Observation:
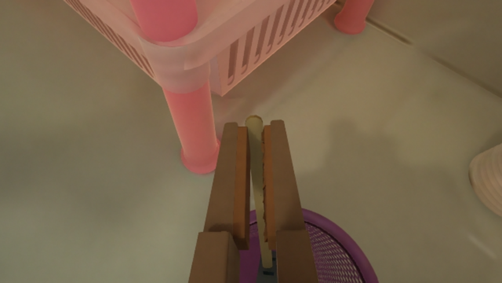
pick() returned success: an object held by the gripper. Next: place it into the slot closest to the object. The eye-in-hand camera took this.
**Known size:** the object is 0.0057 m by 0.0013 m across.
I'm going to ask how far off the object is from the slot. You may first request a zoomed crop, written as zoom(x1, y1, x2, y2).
zoom(220, 183, 320, 283)
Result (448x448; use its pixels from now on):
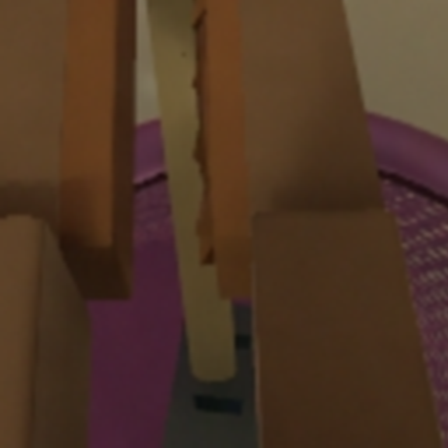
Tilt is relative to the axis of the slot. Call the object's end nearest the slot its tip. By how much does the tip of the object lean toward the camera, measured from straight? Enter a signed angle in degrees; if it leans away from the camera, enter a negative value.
-14°
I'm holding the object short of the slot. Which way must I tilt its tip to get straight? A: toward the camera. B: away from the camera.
A
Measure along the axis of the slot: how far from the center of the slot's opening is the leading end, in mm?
1.7 mm
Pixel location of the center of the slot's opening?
[217, 404]
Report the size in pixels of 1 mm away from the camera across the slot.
7.1
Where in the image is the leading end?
[214, 376]
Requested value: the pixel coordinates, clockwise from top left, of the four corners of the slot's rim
[193, 394], [243, 399], [241, 415], [191, 409]
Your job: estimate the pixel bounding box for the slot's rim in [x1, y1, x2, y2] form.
[191, 394, 243, 415]
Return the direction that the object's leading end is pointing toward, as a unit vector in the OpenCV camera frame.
[0.08, 0.76, 0.65]
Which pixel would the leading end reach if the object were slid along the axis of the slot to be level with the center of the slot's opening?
[215, 384]
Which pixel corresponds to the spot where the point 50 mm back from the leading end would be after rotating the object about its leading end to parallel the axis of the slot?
[183, 72]
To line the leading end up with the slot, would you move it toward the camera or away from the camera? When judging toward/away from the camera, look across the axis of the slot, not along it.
Toward
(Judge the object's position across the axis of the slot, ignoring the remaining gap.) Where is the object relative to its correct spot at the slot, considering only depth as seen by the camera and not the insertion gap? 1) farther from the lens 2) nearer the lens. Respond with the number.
1
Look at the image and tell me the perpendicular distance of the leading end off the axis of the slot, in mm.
2.9 mm
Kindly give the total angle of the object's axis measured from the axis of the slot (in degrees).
14°
